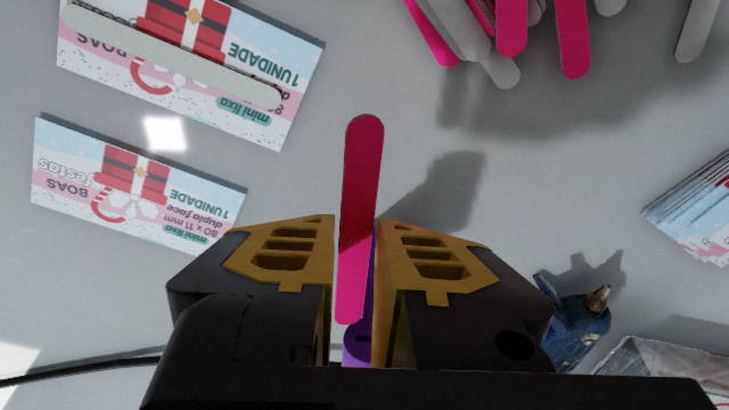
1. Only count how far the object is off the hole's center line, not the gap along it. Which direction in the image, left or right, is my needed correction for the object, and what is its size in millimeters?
Right, 9.2 mm
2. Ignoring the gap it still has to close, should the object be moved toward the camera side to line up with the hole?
No
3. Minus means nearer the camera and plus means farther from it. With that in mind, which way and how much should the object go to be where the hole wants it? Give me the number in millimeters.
+3.9 mm
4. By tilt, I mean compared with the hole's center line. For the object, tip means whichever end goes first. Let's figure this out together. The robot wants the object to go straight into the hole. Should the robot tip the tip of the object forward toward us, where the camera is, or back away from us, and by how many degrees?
Back away from us, 1.8 degrees.
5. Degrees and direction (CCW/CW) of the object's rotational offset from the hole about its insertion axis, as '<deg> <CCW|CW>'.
12.2 CCW
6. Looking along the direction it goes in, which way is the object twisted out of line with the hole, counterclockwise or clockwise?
It's twisted 12.2° counterclockwise out of line.
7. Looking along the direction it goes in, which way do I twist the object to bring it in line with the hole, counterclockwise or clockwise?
Twist it 12.2° clockwise.
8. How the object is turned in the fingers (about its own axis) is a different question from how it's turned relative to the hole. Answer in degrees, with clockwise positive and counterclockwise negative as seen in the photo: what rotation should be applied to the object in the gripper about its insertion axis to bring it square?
+11.8°
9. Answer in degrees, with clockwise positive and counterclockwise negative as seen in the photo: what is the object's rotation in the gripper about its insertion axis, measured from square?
-11.8°
